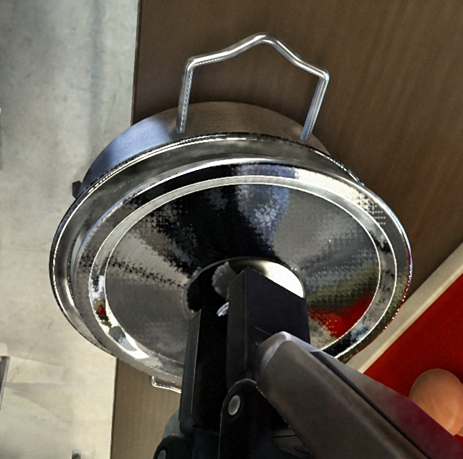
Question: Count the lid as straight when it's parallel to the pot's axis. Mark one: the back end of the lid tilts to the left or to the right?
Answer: left

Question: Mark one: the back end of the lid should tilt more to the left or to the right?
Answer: right

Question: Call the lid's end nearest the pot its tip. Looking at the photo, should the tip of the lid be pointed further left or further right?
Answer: It should be pointed further left.

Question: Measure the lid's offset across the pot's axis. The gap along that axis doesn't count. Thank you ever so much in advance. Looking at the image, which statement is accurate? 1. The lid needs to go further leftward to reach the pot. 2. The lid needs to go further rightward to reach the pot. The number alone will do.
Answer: 1

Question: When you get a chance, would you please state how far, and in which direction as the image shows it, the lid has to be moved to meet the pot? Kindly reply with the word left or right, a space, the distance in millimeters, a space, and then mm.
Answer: left 5.6 mm

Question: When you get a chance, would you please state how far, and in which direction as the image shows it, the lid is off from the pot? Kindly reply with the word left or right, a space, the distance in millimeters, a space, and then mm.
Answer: right 5.6 mm
